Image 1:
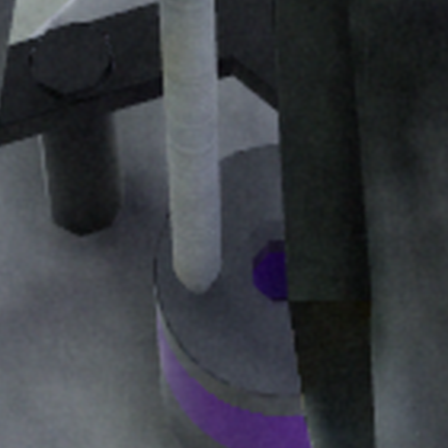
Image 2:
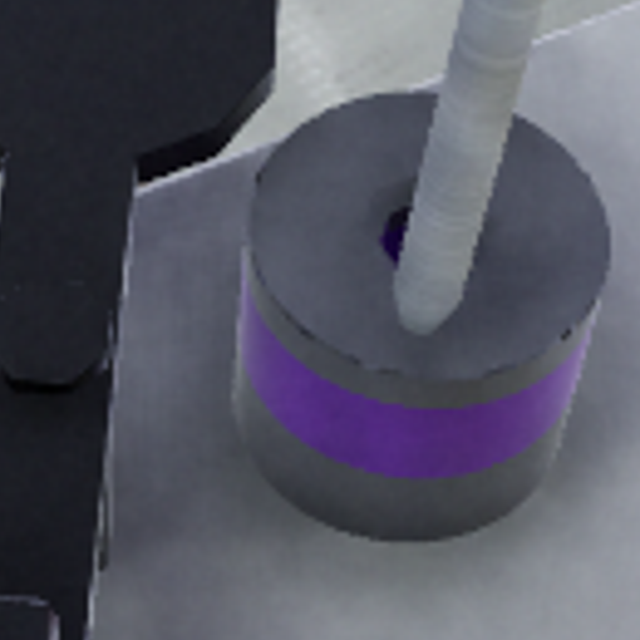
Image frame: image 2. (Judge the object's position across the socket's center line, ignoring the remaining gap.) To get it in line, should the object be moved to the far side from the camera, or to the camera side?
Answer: To the far side from the camera, 9.5 mm.
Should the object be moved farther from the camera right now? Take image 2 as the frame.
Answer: Yes
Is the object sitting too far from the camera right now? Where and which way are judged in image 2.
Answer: No
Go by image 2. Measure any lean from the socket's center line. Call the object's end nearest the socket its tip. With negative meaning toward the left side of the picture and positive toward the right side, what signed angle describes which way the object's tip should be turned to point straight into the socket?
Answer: +3°
